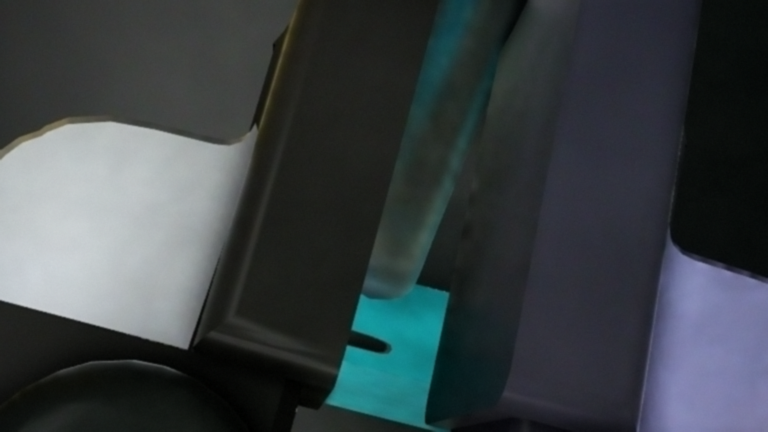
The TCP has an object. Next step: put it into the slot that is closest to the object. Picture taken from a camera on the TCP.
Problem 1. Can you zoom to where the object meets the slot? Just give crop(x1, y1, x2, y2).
crop(190, 100, 490, 400)
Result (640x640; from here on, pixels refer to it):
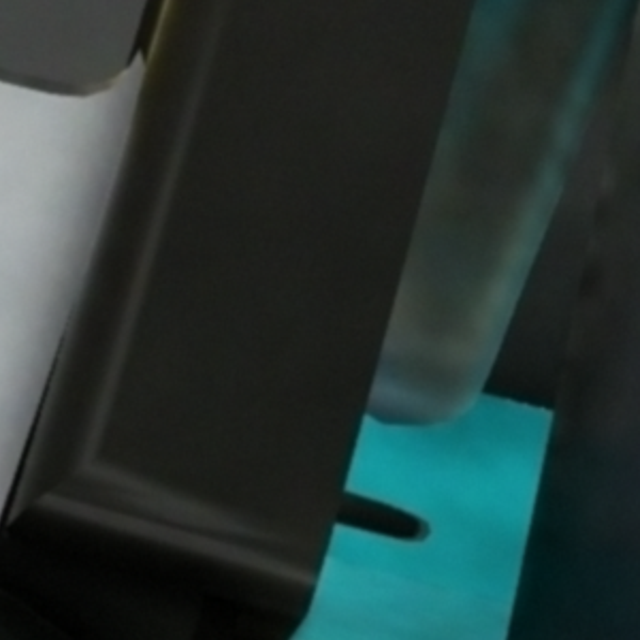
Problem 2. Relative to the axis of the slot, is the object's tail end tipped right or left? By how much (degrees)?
Right, 1.4°
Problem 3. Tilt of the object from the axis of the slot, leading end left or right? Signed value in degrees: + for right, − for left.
-1.4
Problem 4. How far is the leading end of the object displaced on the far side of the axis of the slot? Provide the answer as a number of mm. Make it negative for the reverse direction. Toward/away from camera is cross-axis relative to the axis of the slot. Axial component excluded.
2.2
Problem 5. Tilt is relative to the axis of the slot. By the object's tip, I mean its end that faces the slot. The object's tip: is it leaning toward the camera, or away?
away
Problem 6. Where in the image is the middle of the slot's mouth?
[333, 504]
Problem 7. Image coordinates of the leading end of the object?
[366, 409]
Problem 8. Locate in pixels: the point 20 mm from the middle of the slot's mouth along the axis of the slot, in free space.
[351, 424]
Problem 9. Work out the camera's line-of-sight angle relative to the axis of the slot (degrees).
18.8°
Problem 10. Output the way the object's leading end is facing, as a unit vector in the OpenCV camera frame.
[-0.12, 0.38, 0.92]
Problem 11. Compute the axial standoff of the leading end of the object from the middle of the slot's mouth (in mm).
18.3 mm
